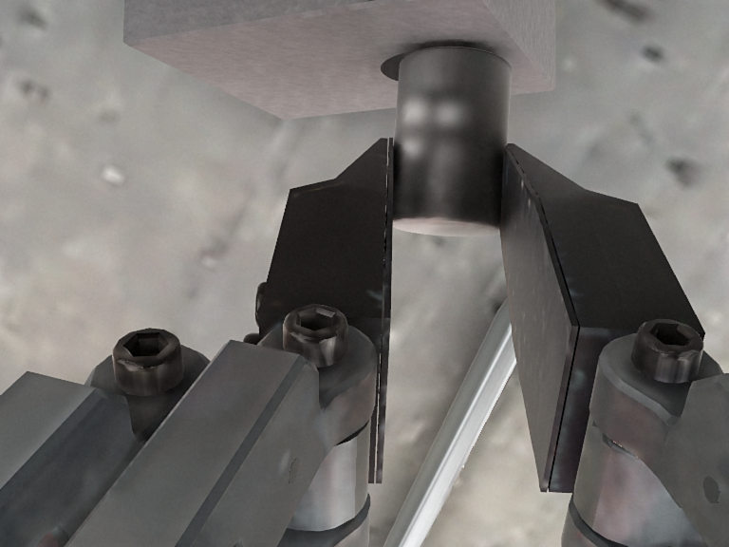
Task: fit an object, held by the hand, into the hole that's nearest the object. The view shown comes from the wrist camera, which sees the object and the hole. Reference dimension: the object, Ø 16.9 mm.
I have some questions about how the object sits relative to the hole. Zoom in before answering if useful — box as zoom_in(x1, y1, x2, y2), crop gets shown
zoom_in(250, 0, 620, 370)
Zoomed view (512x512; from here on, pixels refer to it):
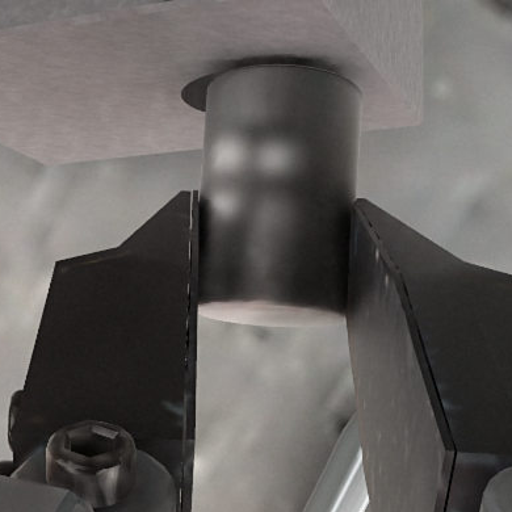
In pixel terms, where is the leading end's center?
[284, 89]
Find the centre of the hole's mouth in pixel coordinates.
[262, 94]
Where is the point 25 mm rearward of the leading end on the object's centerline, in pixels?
[269, 314]
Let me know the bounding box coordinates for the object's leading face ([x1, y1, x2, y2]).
[207, 62, 362, 113]
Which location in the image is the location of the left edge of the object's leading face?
[207, 86]
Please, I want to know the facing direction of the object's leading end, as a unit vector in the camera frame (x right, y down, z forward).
[0.08, -0.99, 0.08]
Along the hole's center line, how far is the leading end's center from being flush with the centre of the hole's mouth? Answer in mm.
1.2 mm
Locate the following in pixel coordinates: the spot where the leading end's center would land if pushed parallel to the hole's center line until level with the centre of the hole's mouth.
[284, 78]
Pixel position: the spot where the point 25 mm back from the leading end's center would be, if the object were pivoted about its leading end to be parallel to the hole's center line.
[283, 315]
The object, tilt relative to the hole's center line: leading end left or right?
Right
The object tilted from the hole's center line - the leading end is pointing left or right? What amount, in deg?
Right, 4°
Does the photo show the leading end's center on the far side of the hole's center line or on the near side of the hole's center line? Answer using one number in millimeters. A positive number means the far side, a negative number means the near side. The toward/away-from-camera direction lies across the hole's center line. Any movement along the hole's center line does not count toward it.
-5.6
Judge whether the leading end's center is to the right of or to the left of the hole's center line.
Right
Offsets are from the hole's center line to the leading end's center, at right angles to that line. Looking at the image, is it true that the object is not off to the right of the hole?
No
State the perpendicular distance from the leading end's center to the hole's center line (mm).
6.1 mm
